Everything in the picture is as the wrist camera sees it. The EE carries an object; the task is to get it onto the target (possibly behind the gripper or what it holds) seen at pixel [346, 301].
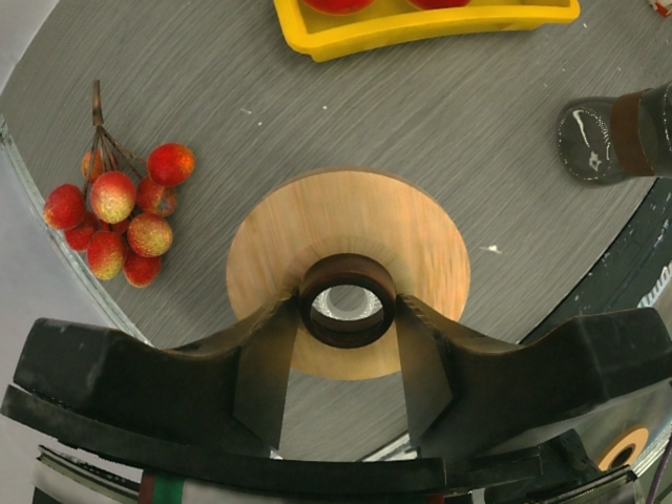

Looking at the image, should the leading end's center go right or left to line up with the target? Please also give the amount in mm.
left, 0.2 mm
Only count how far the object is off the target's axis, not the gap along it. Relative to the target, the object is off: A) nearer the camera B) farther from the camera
A
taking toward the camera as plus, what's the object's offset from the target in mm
+18.8 mm
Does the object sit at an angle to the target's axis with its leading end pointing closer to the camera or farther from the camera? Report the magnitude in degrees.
closer, 15 degrees
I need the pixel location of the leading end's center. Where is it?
[347, 283]
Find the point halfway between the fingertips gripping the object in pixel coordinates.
[347, 288]
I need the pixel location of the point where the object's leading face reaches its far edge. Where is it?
[344, 365]
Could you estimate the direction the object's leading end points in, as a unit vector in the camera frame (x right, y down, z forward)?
[0.05, -0.44, 0.90]
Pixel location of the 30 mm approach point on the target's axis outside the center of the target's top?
[346, 321]
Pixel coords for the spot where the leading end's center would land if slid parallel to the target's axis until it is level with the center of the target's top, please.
[348, 271]
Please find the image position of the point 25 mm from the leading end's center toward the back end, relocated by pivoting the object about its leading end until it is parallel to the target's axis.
[347, 299]
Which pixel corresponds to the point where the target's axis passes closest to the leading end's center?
[346, 317]
